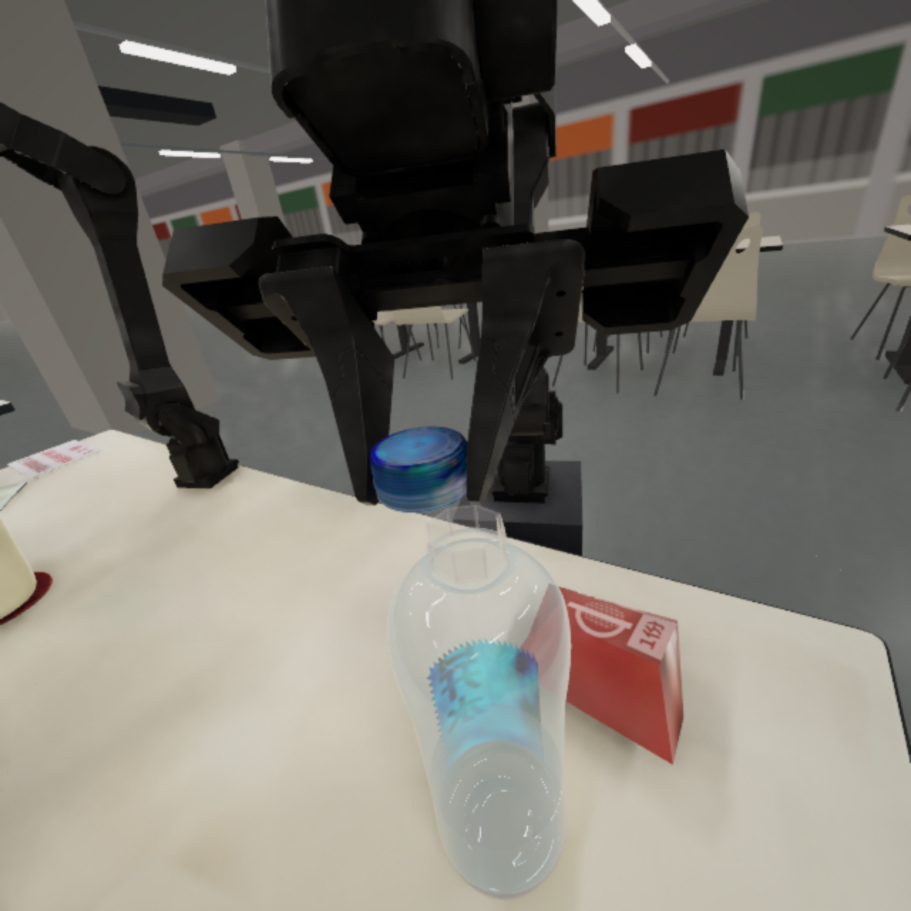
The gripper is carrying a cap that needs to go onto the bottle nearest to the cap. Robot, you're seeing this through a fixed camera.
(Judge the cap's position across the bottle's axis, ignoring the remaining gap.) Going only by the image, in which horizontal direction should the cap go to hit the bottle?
Rightward
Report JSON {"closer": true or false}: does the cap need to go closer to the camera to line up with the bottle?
{"closer": true}
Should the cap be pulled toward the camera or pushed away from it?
pulled
